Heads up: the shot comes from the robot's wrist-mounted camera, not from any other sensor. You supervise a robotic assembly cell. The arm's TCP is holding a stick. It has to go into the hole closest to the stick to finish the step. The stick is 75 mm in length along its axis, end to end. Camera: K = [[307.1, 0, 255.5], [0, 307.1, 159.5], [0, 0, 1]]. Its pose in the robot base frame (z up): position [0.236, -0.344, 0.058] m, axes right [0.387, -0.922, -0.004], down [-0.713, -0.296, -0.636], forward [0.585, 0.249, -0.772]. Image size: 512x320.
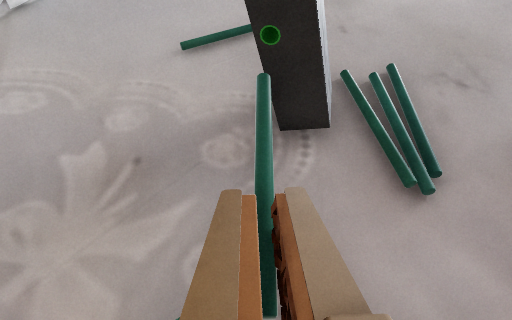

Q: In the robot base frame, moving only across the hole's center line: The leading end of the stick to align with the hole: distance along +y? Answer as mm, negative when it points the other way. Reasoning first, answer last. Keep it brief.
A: Move right ≈ -1.8 mm, along [0.21, -0.95, -0.22]
Move to the far side ≈ -8.3 mm, along [-0.05, 0.21, -0.98]
y: -1.8 × -0.95 + -8.3 × 0.21 = 0.0 mm
Answer: 0.0
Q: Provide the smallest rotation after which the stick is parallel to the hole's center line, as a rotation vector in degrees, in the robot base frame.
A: [0, 1, -10]
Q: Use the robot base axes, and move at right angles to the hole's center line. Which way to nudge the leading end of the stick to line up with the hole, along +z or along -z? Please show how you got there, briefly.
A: Move right ≈ -1.8 mm, along [0.21, -0.95, -0.22]
Move to the far side ≈ -8.3 mm, along [-0.05, 0.21, -0.98]
z: -1.8 × -0.22 + -8.3 × -0.98 = 8.5 mm
Answer: +z
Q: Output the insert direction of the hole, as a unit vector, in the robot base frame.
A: [0.98, 0.22, 0.00]
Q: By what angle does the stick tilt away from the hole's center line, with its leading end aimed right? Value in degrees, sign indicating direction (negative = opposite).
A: -10
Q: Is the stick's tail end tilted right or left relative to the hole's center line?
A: right
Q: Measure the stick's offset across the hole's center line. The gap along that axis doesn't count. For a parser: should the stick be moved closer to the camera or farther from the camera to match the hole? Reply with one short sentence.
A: It should be moved closer to the camera.
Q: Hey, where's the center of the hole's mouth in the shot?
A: (270, 35)
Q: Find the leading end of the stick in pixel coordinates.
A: (263, 78)
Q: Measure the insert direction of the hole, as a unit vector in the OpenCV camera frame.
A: [0.18, -0.76, 0.63]
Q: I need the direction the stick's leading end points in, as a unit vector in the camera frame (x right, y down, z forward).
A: [0.01, -0.79, 0.62]
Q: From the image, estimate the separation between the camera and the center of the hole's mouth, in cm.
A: 11.6 cm
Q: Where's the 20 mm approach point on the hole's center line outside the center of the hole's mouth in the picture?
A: (260, 67)
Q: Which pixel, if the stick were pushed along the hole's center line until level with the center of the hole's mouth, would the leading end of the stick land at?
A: (269, 56)
